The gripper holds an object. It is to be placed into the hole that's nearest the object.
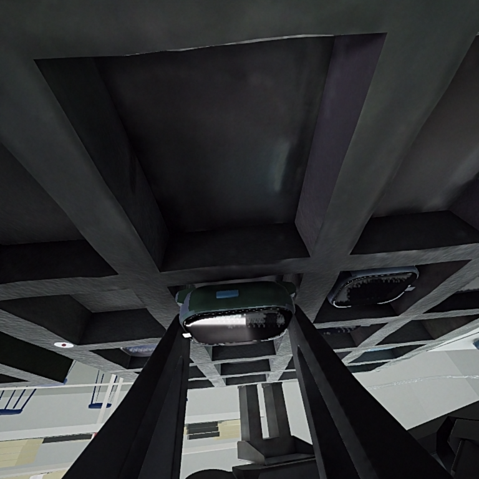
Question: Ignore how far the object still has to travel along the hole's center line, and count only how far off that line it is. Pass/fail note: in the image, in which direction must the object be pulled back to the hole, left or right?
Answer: Right
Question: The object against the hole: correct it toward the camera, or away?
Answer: away
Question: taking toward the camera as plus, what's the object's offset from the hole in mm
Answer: +16 mm
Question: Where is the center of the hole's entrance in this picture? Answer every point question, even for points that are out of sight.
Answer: (239, 309)
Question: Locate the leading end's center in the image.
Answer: (236, 298)
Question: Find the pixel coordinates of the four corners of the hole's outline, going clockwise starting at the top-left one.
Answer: (165, 285), (304, 271), (287, 325), (195, 334)
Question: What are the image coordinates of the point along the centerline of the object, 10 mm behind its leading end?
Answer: (238, 320)
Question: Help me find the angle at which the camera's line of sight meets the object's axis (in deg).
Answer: 63.0°
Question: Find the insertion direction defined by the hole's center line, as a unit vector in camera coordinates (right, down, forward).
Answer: [-0.08, -0.71, 0.70]
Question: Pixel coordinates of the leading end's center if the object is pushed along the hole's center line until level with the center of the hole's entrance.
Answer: (236, 294)
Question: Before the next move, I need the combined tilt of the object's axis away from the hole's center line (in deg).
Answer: 0.8°
